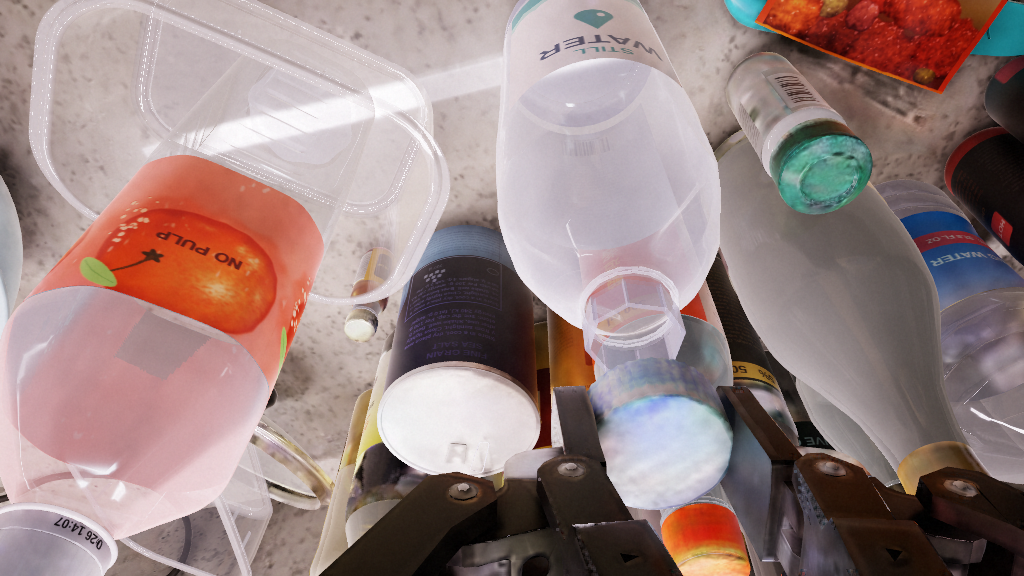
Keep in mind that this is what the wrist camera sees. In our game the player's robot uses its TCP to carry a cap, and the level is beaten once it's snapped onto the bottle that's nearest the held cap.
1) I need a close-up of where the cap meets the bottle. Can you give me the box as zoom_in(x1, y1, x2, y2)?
zoom_in(490, 180, 810, 500)
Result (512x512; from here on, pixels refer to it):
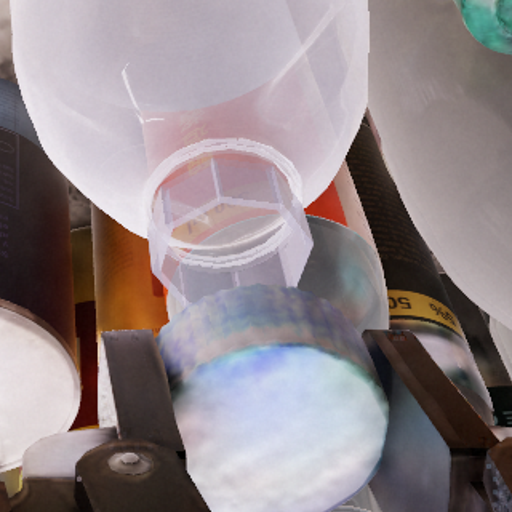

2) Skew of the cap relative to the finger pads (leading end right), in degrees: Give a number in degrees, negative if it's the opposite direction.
0

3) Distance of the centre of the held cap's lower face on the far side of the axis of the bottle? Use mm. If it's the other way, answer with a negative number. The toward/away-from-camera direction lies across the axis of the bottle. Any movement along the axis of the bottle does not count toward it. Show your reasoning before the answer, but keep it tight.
Leading end at (253, 377), bottle at (231, 257)
Gap along the axis ≈ 33.1 mm
Pushed straight on, it lands at (224, 231)
Its miss has a component of 27.4 px to the near side
Scale that way ≈ 4.4 px/mm
Offset = 27.4 / 4.4 = 6.2 mm
So: -6.2

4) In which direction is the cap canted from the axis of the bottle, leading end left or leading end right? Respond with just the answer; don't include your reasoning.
Left

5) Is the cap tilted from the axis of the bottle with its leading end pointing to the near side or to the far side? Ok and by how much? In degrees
10° to the far side

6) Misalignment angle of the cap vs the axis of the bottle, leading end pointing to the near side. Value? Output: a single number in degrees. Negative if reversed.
-10
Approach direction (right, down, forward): [0.01, -0.60, 0.80]
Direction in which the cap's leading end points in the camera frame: [0.00, -0.46, 0.89]
